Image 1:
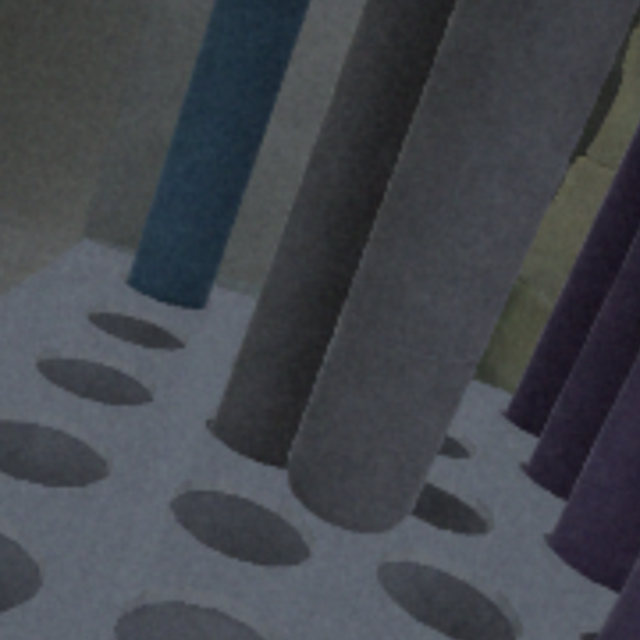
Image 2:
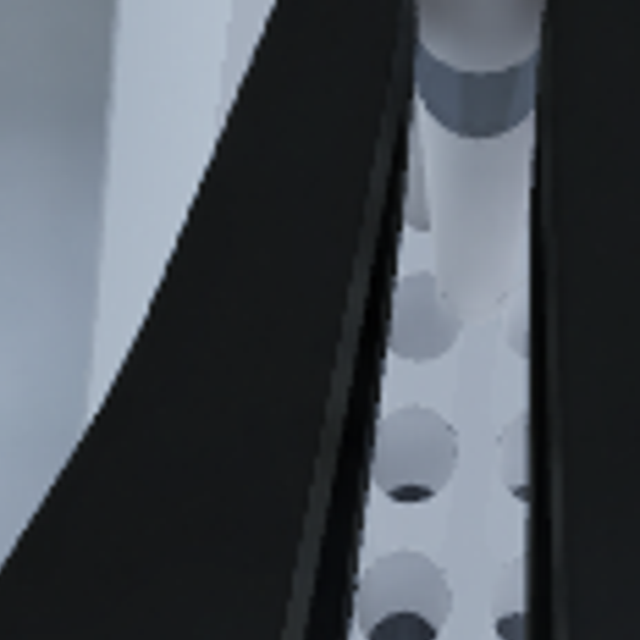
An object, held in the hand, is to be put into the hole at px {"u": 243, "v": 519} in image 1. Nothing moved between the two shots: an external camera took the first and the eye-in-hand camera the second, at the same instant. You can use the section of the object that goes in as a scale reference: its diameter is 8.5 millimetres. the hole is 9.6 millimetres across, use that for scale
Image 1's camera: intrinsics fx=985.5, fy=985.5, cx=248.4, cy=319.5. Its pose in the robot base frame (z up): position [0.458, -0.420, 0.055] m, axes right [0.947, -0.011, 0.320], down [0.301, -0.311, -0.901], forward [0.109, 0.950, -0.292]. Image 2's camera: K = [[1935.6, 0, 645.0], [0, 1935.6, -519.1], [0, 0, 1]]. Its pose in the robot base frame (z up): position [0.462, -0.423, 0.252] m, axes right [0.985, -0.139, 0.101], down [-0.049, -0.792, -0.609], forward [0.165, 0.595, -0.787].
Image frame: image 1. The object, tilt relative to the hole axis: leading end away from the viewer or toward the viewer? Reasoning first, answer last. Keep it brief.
If it were straight, the object would be seen about 65° from end-on
It's seen about 58° from end-on
Its top leans 65 - 58 = 7° toward the viewer, so its leading end points away from the viewer
Answer: Away
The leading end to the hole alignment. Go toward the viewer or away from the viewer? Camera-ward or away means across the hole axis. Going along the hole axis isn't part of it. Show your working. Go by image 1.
Image 1: leading end at (343, 498), hole at (243, 519)
Image 2: leading end at (474, 283), hole at (420, 315)
Let g be the gap along the axis, d the offset away from image 1's camera, and s the offset to the right in image 1
s ≈ 5.4 mm
In image 1 it looks 3.6 mm out along the axis: 0.88 g + 0.47 d - 0.02 s = 3.6
In image 2 it looks 3.1 mm out along the axis: 0.25 g + 0.96 d - 0.12 s = 3.1
Solving: g = 2.5 mm, d = 3.3 mm
Answer: Toward
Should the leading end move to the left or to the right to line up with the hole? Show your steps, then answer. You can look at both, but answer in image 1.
Leading end at (343, 498), hole at (243, 519)
Gap along the axis ≈ 2.4 mm
Pushed straight in, it lands at (330, 530)
Its miss has a component of 85.1 px to the right
Scale that way ≈ 15.71 px/mm
Offset = 85.1 / 15.71 = 5.4 mm
Answer: Left
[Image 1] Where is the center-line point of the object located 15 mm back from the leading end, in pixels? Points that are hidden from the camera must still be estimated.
(426, 295)
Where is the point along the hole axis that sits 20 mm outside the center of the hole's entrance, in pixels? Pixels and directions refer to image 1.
(355, 223)
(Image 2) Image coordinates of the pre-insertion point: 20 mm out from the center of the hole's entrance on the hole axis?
(422, 262)
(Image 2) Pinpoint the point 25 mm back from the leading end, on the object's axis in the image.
(475, 247)
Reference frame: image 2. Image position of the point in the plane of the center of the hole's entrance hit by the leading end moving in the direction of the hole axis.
(474, 290)
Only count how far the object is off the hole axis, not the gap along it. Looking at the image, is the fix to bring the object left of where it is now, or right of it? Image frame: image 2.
The fix is to bring it left.
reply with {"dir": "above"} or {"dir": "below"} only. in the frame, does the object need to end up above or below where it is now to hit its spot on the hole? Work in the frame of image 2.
{"dir": "below"}
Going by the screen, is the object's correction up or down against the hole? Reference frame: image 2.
The correction is down on the screen.
